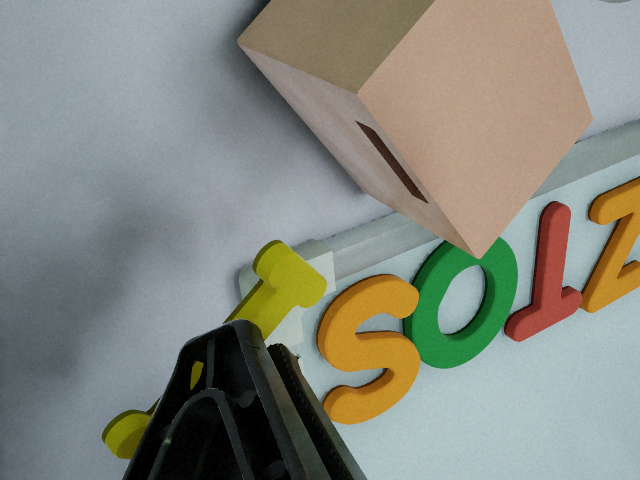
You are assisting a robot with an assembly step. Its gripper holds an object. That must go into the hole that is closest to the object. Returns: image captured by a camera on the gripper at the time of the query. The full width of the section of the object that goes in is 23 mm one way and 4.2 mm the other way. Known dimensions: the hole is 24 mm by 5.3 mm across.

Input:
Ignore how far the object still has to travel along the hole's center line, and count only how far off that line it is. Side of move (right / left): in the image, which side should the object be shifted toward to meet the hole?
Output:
Right
